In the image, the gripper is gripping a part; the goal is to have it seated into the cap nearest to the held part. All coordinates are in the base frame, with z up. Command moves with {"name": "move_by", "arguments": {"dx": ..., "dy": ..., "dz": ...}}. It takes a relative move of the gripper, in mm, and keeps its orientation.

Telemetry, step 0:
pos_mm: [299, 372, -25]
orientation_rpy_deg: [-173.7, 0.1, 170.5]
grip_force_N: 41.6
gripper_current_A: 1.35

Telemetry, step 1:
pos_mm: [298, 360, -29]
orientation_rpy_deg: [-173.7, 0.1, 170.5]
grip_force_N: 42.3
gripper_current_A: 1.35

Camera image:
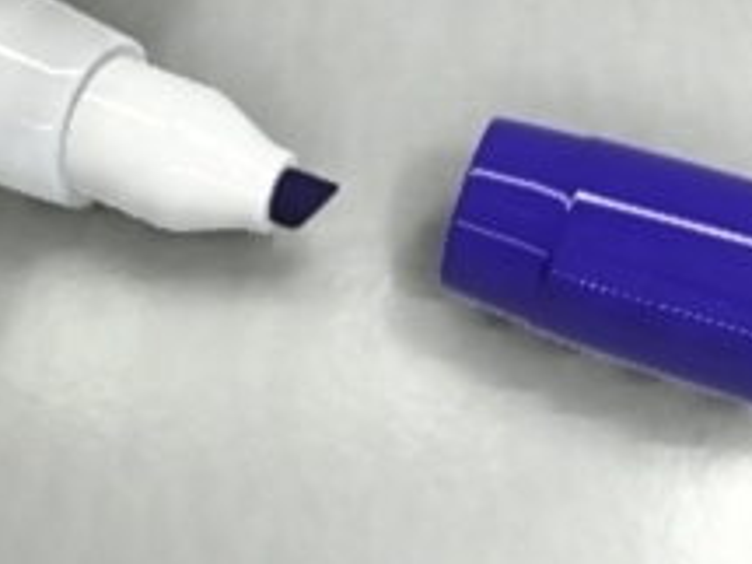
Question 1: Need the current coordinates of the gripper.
[298, 360, -29]
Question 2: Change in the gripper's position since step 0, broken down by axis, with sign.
[-1, -12, -4]
